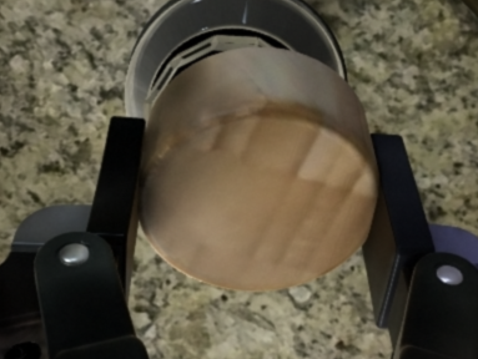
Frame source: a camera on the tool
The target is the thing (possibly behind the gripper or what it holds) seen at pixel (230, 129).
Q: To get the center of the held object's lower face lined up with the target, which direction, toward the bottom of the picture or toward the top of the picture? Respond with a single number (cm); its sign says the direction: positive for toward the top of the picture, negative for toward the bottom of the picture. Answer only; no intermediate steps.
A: -0.07
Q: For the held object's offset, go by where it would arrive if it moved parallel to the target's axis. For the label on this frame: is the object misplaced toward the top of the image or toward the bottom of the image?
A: Top
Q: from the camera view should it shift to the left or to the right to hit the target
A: to the left
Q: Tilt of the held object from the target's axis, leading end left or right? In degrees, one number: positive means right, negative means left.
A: -1
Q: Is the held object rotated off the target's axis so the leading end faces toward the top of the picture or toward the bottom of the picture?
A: Up
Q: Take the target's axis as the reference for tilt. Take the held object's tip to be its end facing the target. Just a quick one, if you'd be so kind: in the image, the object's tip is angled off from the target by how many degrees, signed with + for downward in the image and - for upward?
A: -25°
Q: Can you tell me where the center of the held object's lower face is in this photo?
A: [258, 139]
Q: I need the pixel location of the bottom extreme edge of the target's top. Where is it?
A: [231, 215]
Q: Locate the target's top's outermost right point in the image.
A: [318, 128]
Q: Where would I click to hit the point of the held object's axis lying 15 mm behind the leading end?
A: [259, 183]
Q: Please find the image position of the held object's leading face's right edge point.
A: [367, 137]
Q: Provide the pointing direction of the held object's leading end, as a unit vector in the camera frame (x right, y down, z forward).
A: [-0.08, -0.54, 0.84]
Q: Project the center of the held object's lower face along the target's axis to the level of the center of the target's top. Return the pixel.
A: [258, 126]
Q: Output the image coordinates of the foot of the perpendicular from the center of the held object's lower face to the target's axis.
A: [227, 143]
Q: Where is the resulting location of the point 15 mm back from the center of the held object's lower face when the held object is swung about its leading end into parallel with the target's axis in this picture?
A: [258, 155]
